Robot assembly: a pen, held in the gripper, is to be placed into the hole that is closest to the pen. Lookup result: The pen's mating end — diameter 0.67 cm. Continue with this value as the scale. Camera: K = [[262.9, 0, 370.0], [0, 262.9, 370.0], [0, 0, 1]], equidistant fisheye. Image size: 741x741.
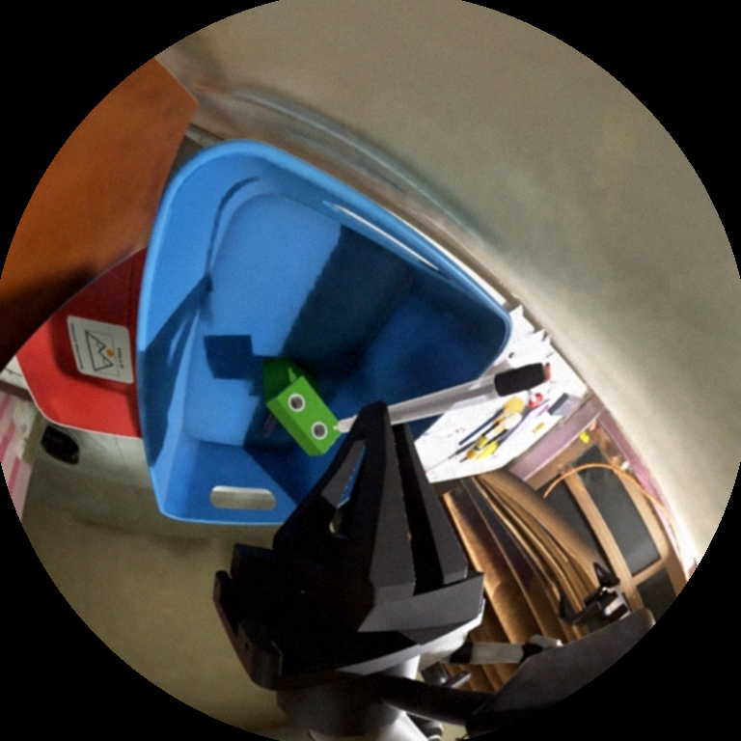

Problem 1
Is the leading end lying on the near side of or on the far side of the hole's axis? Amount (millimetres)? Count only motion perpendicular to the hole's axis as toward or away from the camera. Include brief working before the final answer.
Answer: Leading end at (334, 428), hole at (319, 430)
Gap along the axis ≈ 21.1 mm
Pushed straight in, it lands at (316, 432)
Its miss has a component of 3.2 px to the near side
Scale that way ≈ 1.32 px/mm
Offset = 3.2 / 1.32 = 2.4 mm
Answer: near side, 2.4 mm

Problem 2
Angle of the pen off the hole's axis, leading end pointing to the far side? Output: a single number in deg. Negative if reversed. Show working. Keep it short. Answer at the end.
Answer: If it were straight, the pen would be seen about 34° from end-on
It's seen about 33° from end-on
Its tail end leans 34 - 33 = 1° to the near side, so its leading end points to the far side
Answer: 1

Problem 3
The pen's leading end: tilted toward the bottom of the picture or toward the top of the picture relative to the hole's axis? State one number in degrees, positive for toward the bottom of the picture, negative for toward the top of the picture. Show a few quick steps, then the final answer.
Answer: Leading end at (334, 428)
50 mm back along its center line: (395, 414)
If it were straight, that would be at (396, 412)
The difference has a component of 1.0 px toward the bottom of the picture
At about 2.28 px/mm, that's 1.0 / 2.28 = 0.4 mm
Its tail end leans asin(0.4 / 50) = 0° that way
Answer: 0

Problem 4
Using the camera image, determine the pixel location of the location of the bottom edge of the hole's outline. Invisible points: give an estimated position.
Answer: (321, 437)

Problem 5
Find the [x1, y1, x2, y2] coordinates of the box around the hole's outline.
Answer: [313, 423, 325, 437]

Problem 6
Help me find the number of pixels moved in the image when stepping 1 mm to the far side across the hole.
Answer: 1.3

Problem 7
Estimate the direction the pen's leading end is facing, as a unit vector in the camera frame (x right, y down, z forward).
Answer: [-0.63, 0.29, 0.72]
